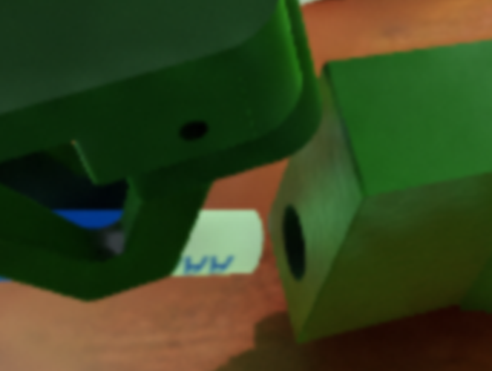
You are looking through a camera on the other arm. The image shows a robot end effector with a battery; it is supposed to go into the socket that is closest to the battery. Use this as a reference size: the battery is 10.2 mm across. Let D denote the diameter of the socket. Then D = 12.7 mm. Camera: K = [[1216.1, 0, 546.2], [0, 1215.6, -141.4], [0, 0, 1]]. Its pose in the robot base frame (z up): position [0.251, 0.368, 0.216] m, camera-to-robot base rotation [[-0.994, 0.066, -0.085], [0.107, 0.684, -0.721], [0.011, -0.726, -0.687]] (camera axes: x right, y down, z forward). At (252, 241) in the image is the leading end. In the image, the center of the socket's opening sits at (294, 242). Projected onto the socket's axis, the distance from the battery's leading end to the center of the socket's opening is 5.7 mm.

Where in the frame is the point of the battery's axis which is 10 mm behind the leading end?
(196, 242)

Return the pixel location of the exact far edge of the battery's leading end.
(241, 242)

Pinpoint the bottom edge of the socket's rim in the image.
(299, 281)

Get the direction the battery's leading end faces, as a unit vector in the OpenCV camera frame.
[0.81, 0.16, 0.56]

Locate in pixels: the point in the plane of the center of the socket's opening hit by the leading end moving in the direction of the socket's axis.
(285, 234)

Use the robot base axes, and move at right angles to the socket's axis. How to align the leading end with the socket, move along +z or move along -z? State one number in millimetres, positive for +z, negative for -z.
2.8

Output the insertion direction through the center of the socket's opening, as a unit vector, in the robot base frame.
[-0.91, -0.29, -0.29]

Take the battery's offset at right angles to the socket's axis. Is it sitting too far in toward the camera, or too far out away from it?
Too far out away from it

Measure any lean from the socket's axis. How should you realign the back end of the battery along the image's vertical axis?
Tilt it down

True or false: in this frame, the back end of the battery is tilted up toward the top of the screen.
True

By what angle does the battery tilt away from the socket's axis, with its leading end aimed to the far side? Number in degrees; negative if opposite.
10

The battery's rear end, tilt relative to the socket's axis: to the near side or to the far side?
Near side

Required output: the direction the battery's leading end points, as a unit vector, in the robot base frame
[-0.84, -0.21, -0.49]
